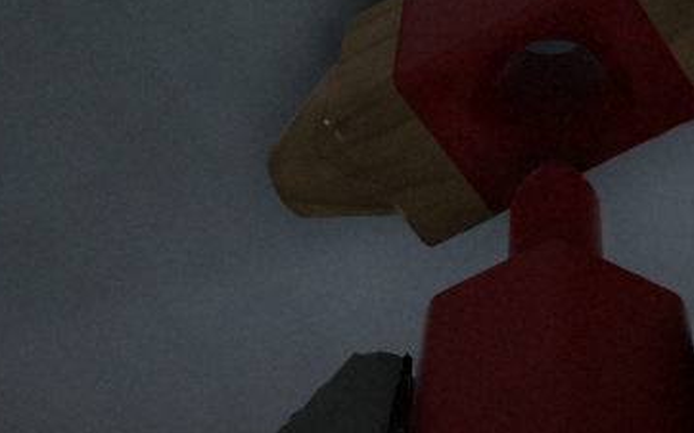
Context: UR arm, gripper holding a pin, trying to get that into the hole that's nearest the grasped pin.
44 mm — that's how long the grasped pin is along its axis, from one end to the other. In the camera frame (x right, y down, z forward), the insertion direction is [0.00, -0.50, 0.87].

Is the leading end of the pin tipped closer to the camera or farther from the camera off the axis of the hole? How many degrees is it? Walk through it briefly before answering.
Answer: If it were straight, the pin would be seen about 36° from end-on
It's seen about 32° from end-on
Its tail end leans 36 - 32 = 4° closer to the camera, so its leading end points farther from the camera
Answer: 4° farther
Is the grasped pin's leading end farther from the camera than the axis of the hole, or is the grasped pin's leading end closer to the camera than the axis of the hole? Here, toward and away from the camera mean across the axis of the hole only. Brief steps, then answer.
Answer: Leading end at x=555, y=173, hole at x=553, y=99
Gap along the axis ≈ 0.5 mm
Pushed straight in, it lands at x=555, y=170
Its miss has a component of 70.3 px farther from the camera
Scale that way ≈ 10.3 px/mm
Offset = 70.3 / 10.3 = 6.8 mm
Answer: farther
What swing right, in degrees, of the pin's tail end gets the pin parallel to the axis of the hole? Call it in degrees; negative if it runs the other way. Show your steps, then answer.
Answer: Leading end at x=555, y=173
20 mm back along its center line: x=556, y=331
If it were straight, that would be at x=561, y=349
The difference has a component of 4.6 px left
At about 14.76 px/mm, that's 4.6 / 14.76 = 0.3 mm
Its tail end leans asin(0.3 / 20) = 1° that way, so its leading end points right
Answer: 1
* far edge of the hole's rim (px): x=555, y=160
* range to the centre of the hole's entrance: 10.7 cm
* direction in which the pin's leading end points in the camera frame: [0.02, -0.43, 0.90]
